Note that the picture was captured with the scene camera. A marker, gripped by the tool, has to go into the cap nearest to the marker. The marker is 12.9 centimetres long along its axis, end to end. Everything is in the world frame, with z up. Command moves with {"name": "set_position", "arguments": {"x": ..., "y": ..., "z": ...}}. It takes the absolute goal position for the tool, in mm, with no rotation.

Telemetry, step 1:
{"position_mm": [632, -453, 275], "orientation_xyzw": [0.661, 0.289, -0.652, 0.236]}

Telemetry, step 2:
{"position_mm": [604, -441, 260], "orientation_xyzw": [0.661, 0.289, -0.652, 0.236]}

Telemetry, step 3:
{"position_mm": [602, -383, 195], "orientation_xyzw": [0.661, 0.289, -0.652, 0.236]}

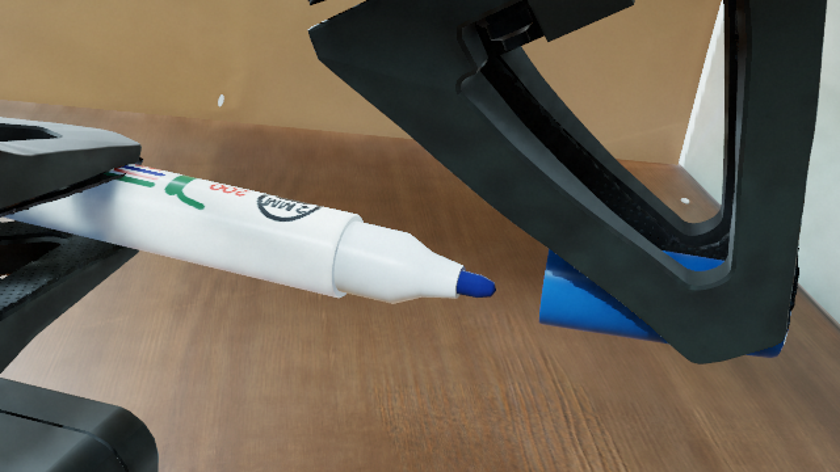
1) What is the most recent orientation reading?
[0.661, 0.289, -0.652, 0.236]
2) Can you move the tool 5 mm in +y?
{"name": "set_position", "arguments": {"x": 602, "y": -378, "z": 195}}
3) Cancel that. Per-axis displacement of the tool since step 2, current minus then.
[-2, 58, -65]
